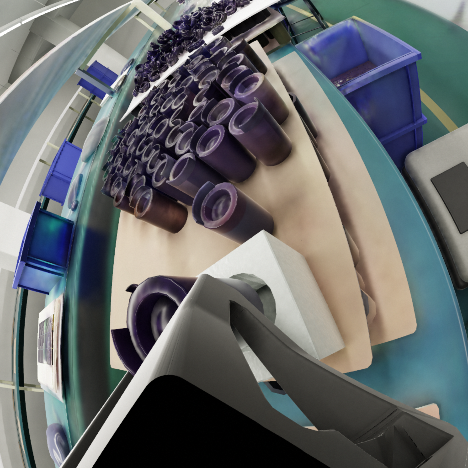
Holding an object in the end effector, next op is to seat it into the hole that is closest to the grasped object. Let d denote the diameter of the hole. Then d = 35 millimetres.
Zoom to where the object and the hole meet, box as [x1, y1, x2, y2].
[70, 190, 310, 430]
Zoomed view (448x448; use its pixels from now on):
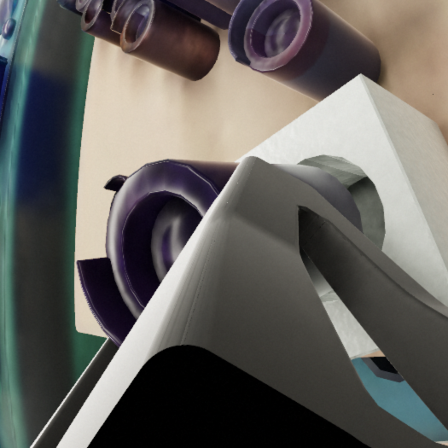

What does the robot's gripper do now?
Tilt the object's tail end 9 degrees up in the image and 10 degrees away from the camera, pivoting on its leading end. Move the object 1.7 mm towards the camera. Then push it straight in.
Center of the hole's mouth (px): (317, 228)
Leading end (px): (300, 231)
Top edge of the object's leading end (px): (302, 164)
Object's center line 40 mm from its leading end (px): (178, 257)
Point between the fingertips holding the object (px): (229, 232)
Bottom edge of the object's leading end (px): (298, 294)
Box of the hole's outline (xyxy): [261, 155, 384, 303]
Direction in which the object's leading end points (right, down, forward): [0.46, 0.17, 0.87]
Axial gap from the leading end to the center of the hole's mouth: 3.8 mm
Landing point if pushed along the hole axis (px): (310, 232)
